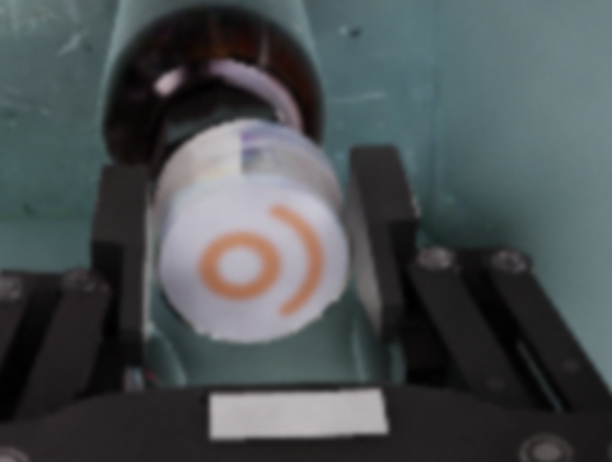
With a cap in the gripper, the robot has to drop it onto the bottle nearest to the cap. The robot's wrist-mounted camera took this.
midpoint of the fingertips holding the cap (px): (248, 196)
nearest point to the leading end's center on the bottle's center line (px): (230, 219)
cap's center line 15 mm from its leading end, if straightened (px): (250, 247)
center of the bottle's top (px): (227, 188)
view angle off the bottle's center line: 24°
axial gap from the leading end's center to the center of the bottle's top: 12.6 mm

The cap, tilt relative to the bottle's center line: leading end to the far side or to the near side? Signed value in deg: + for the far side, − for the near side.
0

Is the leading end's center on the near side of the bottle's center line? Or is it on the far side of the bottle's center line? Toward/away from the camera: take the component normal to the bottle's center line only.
near side
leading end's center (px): (245, 207)
